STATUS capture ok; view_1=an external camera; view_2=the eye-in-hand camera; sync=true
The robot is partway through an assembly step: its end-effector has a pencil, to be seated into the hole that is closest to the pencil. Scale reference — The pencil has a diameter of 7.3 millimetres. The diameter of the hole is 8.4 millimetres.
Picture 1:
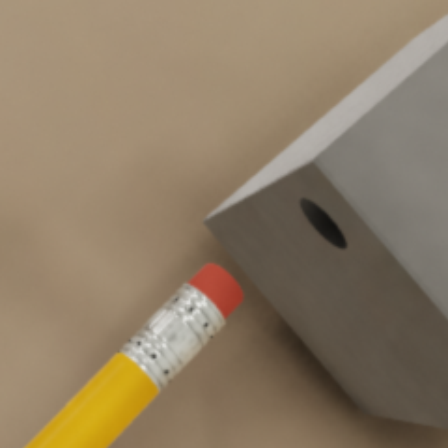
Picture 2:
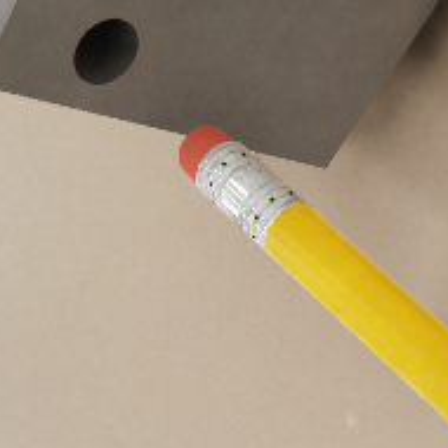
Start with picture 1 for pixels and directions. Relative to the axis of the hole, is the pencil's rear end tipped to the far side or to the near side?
near side
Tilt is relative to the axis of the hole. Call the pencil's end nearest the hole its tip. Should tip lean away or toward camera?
toward
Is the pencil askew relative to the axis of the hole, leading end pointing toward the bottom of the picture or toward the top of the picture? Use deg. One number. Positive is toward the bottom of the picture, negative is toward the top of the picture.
-4.5
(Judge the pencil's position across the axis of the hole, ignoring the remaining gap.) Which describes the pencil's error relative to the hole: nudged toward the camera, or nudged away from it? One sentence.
It's nudged away from the camera.
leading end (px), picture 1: [227, 279]
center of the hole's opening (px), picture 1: [322, 223]
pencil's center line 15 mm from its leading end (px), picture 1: [147, 362]
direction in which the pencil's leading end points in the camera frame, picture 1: [0.69, -0.65, 0.32]
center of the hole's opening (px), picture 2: [106, 52]
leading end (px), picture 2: [199, 147]
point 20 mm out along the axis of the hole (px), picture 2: [221, 163]
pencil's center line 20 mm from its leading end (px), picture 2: [308, 248]
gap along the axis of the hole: 13 mm
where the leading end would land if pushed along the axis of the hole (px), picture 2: [127, 78]
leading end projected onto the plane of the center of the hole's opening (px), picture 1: [301, 214]
